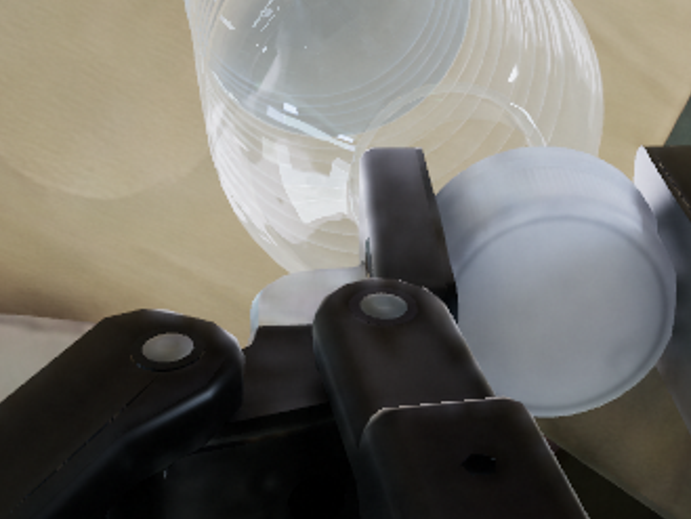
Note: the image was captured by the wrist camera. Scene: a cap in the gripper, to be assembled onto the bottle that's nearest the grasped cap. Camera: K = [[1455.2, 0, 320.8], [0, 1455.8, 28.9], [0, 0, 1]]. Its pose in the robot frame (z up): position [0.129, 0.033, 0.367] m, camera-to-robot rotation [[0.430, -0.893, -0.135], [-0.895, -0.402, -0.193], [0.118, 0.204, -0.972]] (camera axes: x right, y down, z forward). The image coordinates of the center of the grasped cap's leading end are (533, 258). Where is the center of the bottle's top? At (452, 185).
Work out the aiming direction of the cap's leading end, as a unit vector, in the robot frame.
[0.18, -0.01, -0.98]
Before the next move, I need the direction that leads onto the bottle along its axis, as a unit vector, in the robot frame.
[0.00, 0.00, -1.00]
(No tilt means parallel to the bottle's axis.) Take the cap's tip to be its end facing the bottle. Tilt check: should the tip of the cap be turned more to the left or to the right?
left
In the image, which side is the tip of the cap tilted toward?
Right
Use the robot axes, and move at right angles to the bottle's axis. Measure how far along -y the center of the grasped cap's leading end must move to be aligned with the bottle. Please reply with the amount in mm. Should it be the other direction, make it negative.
-2.7
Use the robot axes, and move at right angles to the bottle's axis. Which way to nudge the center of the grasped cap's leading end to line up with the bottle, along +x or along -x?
-x
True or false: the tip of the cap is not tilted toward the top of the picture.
False
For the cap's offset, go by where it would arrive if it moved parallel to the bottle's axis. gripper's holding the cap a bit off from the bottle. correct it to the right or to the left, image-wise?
to the left
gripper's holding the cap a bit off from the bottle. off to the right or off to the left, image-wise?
to the right
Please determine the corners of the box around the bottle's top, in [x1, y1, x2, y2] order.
[349, 84, 552, 283]
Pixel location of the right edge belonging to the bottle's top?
(554, 181)
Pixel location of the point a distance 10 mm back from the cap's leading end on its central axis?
(549, 305)
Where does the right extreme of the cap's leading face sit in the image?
(658, 258)
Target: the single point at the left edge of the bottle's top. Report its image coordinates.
(348, 189)
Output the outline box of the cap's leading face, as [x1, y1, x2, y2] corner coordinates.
[409, 145, 658, 364]
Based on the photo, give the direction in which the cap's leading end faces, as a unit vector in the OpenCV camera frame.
[-0.03, -0.36, 0.93]
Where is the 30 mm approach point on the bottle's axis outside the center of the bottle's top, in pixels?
(506, 267)
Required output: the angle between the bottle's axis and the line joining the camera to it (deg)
21°
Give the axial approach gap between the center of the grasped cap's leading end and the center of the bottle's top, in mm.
29.3 mm
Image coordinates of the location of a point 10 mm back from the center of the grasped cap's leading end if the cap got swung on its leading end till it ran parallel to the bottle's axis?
(558, 292)
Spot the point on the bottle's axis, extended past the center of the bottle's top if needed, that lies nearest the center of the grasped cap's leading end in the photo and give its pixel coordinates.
(505, 265)
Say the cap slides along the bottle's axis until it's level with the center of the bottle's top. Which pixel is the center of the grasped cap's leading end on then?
(476, 179)
